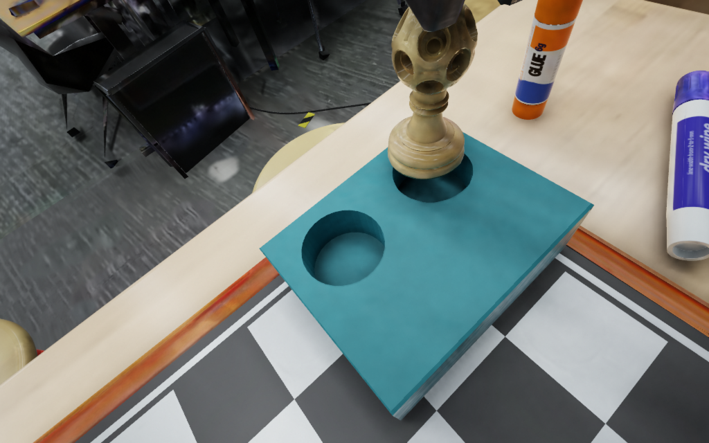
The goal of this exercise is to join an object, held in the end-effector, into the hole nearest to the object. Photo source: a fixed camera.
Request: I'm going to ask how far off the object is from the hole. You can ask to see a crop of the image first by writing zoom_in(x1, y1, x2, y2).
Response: zoom_in(290, 0, 560, 270)
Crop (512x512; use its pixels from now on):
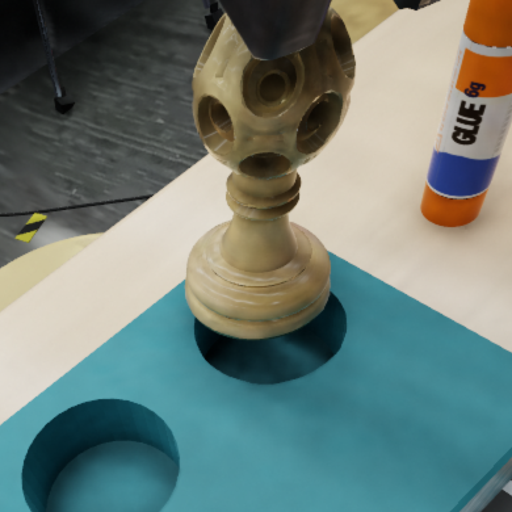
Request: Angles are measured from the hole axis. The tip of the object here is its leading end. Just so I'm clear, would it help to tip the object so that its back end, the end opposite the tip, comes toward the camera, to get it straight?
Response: Yes
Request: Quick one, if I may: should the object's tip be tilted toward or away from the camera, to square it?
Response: Away
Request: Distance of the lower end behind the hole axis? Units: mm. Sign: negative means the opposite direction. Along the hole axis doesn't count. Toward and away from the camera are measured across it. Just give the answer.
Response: 3.5
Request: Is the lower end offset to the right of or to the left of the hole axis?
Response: left
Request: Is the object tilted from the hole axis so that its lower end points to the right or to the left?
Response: left
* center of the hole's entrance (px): (268, 322)
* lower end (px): (255, 290)
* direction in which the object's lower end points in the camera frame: [0.12, 0.57, 0.81]
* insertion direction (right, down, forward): [0.18, 0.53, 0.83]
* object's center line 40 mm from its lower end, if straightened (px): (252, 121)
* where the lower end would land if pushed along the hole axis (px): (255, 311)
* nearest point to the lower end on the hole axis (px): (268, 301)
